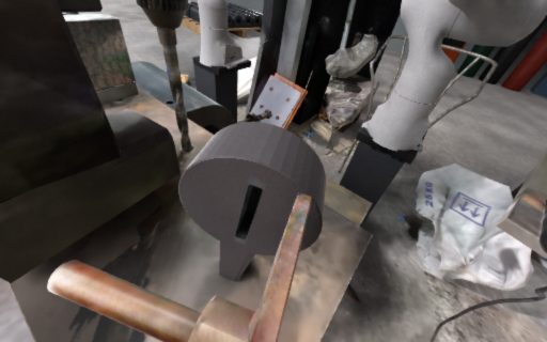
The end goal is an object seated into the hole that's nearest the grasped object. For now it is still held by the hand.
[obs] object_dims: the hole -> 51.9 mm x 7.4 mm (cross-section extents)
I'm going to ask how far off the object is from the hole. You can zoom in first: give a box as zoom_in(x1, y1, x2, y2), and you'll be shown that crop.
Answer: zoom_in(210, 62, 490, 342)
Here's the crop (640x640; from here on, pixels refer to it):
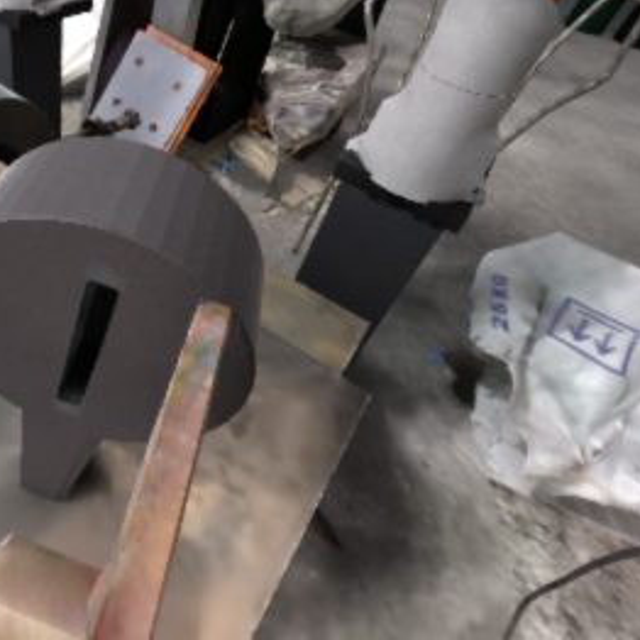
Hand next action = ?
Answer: Tilt the object's back end 3.5° right, pivoting on its leading end. Twist it 5.3° clockwise, as seen from its back end. Shift the object 24 mm left and 17 mm to the far side. Then slide it straight in.
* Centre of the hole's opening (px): (83, 352)
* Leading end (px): (186, 379)
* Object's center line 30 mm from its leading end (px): (145, 525)
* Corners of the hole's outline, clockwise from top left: (87, 278), (120, 290), (80, 407), (55, 398)
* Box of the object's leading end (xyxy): [151, 293, 235, 443]
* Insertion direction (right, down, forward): [0.23, -0.64, 0.73]
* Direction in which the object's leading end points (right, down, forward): [0.29, -0.60, 0.74]
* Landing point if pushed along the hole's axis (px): (194, 342)
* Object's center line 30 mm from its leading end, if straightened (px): (155, 530)
